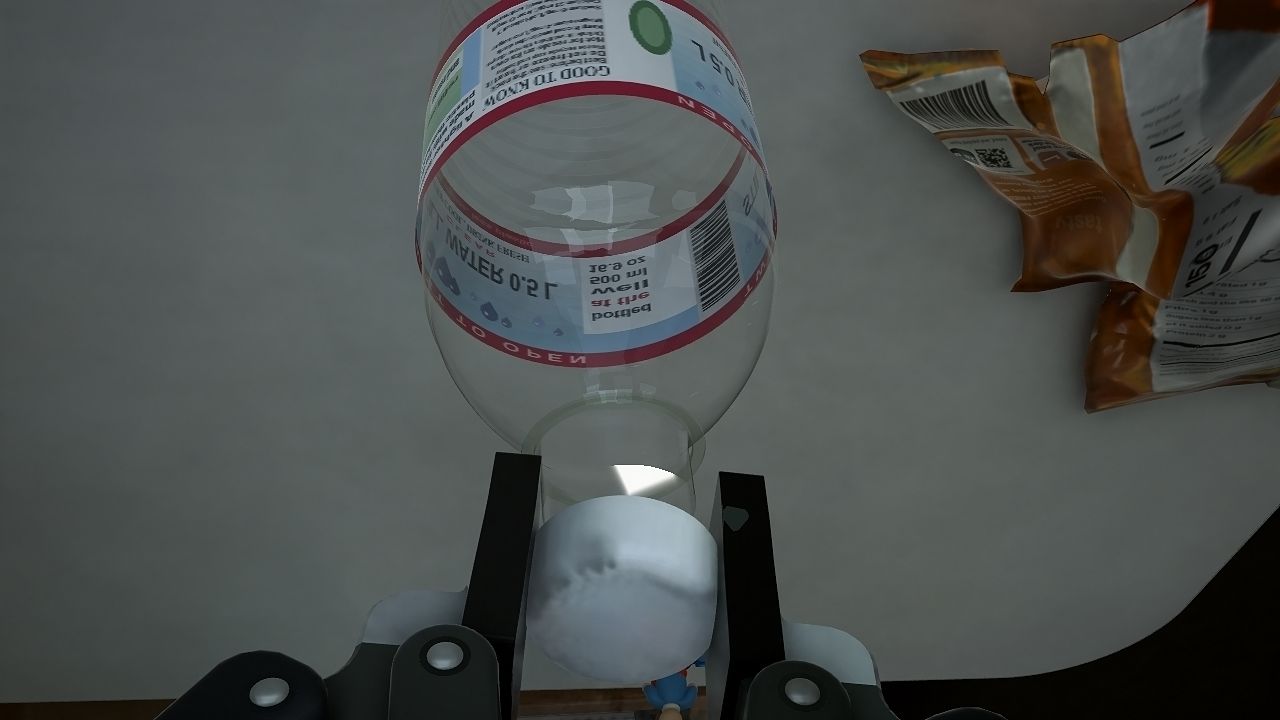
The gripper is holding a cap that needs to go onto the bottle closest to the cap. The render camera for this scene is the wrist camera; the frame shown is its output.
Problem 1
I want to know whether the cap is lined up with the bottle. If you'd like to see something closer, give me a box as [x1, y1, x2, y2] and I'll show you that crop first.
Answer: [430, 380, 770, 720]
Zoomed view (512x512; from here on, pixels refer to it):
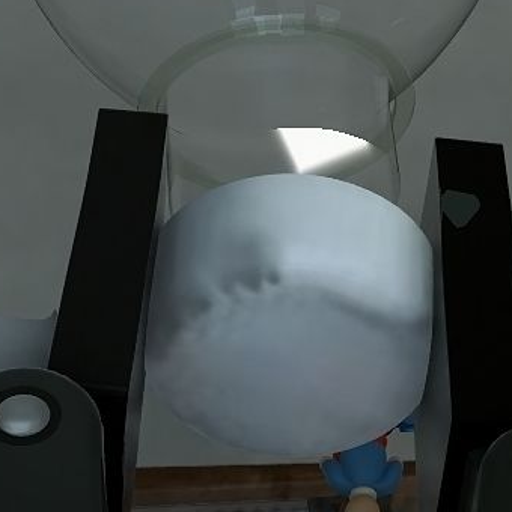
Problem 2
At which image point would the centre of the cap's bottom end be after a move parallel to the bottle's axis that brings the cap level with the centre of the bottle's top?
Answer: (288, 240)
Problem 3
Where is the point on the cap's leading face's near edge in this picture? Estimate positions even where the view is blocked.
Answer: (284, 169)
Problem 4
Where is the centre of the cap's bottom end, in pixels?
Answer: (292, 276)
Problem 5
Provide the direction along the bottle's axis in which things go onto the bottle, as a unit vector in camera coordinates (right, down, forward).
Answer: [-0.10, -0.74, 0.67]
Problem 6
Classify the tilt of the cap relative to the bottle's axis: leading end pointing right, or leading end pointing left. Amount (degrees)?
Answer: Right, 6 degrees
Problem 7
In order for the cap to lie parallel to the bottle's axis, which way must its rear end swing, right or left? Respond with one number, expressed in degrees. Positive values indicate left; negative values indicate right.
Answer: -6
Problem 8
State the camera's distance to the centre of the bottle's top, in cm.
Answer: 16.7 cm
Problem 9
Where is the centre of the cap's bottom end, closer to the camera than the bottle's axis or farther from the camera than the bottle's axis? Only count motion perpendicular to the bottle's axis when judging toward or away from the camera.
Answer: Farther
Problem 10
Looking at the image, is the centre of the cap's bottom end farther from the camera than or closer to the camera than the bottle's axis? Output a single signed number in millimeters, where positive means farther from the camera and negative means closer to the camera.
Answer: 7.3
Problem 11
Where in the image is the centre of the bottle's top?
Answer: (285, 198)
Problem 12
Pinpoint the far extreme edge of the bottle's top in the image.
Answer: (291, 262)
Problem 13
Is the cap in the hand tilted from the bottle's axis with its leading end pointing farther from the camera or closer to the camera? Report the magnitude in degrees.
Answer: Farther, 12 degrees
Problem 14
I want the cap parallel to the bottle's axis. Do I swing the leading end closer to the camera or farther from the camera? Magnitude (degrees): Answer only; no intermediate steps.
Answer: Closer, 12 degrees
